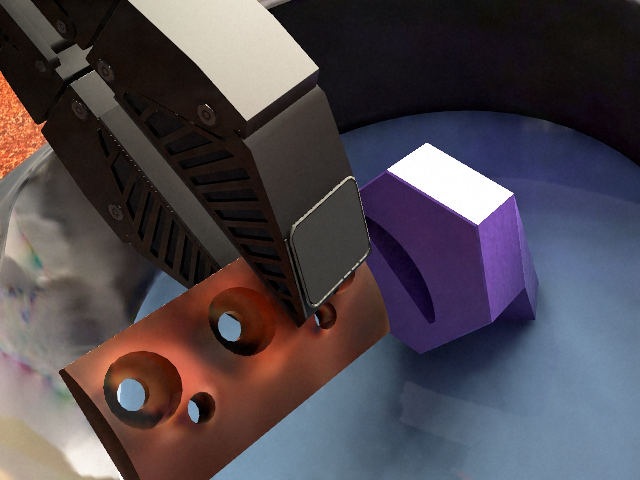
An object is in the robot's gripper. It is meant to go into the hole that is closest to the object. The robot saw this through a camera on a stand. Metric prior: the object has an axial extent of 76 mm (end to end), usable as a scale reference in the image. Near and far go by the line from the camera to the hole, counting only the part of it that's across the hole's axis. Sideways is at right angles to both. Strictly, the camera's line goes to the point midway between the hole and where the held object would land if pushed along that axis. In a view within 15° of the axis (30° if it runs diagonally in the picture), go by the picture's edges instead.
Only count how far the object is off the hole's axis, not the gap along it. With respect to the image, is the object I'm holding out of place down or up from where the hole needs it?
up
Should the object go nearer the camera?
No
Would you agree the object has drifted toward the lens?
Yes
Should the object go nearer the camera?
No
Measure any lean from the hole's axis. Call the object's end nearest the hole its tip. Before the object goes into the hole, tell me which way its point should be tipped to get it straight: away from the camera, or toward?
Away
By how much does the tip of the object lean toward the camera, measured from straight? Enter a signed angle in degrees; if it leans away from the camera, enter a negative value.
5°
